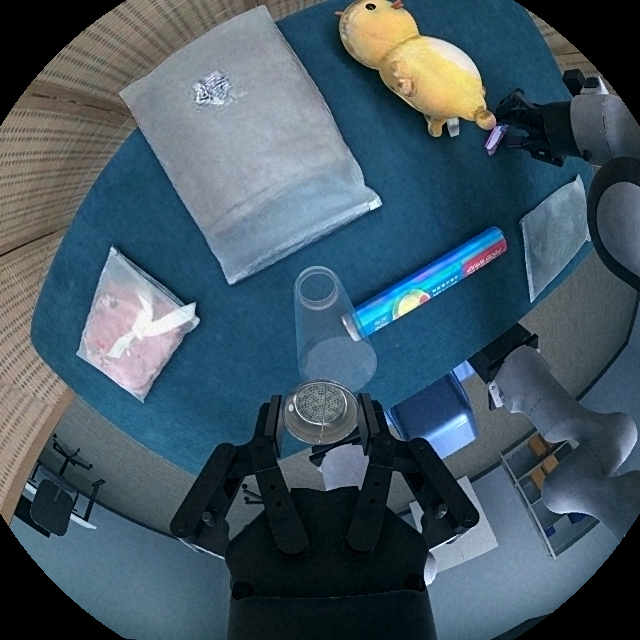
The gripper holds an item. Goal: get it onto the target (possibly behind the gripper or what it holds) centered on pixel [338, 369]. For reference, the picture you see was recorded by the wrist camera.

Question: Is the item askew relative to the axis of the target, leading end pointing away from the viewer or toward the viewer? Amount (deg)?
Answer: away, 17 degrees
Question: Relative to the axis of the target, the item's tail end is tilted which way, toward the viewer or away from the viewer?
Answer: toward
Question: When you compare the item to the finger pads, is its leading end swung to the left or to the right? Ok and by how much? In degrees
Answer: left, 1 degree
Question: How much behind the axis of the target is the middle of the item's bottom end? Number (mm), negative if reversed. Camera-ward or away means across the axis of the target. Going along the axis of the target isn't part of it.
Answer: -6.4
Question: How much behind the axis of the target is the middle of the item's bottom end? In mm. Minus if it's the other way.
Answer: -6.4
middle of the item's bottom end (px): [320, 404]
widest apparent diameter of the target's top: 79 px
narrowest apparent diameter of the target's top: 59 px
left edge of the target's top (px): [299, 377]
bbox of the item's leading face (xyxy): [292, 379, 348, 426]
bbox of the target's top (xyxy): [298, 336, 377, 397]
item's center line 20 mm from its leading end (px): [321, 420]
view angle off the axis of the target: 42 degrees
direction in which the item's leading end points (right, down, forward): [-0.03, -0.23, 0.97]
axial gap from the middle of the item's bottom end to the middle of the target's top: 39.1 mm
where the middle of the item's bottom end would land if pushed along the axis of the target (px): [314, 368]
